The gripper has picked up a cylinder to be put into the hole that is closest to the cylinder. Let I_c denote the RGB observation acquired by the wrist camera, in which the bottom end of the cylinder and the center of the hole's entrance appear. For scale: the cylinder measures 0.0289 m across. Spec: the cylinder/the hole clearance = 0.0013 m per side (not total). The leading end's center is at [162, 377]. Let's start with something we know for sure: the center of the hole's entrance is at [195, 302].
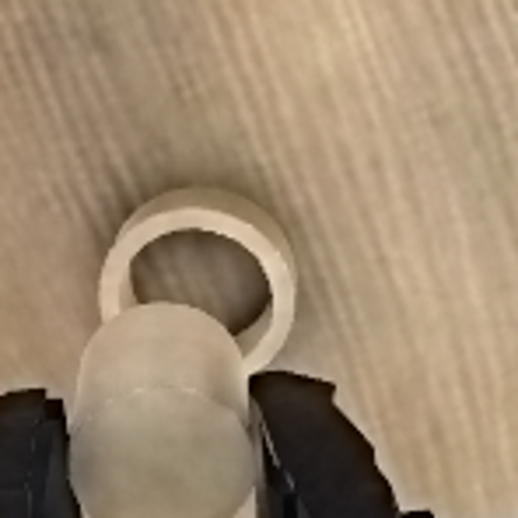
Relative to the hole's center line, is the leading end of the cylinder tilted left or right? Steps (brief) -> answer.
Leading end at [162, 377]
30 mm back along its center line: [162, 469]
If it were straight, that would be at [136, 468]
The difference has a component of 25.7 px right
At about 6.64 px/mm, that's 25.7 / 6.64 = 3.9 mm
Its tail end leans asin(3.9 / 30) = 7° that way, so its leading end points left
Answer: Left
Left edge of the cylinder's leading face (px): [81, 360]
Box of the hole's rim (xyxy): [119, 229, 272, 371]
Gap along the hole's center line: 36.8 mm
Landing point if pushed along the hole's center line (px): [184, 295]
